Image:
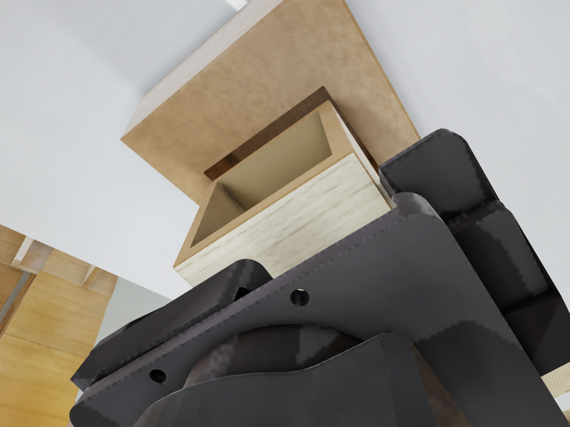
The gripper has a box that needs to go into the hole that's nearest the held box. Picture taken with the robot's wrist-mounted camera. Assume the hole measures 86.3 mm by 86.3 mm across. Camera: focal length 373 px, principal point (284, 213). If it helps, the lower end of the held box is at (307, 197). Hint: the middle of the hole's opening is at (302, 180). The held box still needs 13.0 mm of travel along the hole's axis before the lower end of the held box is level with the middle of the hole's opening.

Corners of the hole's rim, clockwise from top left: (202, 172), (323, 85), (393, 188), (287, 249)
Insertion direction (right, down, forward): [-0.08, -0.64, 0.76]
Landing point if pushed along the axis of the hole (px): (304, 185)
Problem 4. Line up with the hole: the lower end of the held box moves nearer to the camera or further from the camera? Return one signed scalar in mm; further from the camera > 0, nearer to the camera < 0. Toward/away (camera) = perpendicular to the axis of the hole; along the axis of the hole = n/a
-4
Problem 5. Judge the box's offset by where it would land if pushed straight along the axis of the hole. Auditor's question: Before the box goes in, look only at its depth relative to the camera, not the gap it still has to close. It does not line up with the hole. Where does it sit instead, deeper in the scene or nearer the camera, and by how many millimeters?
Deeper in the scene, 4 mm
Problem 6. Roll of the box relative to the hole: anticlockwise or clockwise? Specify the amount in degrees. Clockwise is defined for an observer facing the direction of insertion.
1.0° clockwise
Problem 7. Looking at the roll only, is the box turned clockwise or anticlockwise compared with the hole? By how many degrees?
1.0° clockwise
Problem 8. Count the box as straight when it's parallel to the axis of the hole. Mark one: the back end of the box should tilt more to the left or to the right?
right
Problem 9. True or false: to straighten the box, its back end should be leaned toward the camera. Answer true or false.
false
